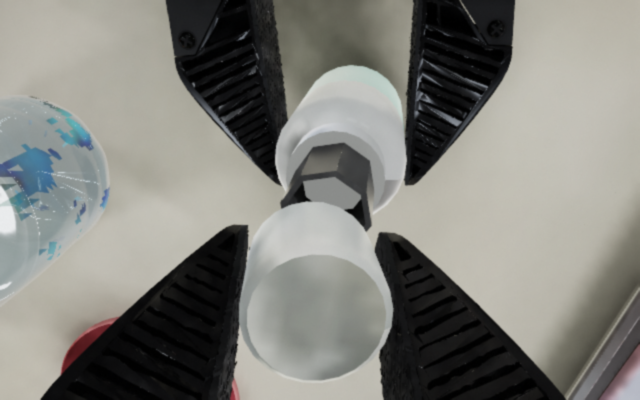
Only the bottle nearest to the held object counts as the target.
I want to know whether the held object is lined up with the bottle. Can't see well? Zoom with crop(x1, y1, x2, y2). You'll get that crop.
crop(180, 100, 480, 400)
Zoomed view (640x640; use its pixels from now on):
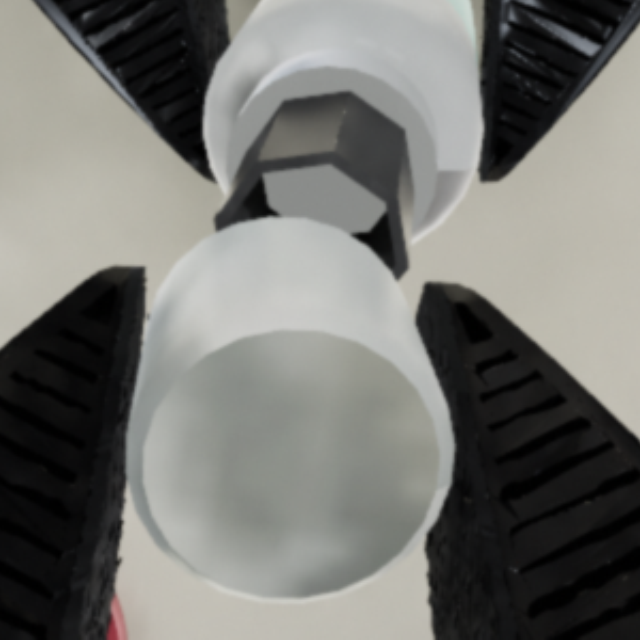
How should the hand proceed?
Swing the held object's back end 7.8° left and 7.3° to the far side, pivoting on its leading end. Move the held object 6 mm to the near side. Then guide it straight on.
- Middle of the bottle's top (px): [310, 243]
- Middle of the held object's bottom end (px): [279, 344]
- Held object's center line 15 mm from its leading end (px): [286, 407]
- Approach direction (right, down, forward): [0.11, -0.36, 0.93]
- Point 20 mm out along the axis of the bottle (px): [288, 324]
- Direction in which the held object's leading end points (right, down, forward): [-0.05, -0.28, 0.96]
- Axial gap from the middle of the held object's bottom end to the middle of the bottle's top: 12 mm
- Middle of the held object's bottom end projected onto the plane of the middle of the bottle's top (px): [293, 292]
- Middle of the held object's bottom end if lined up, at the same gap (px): [297, 291]
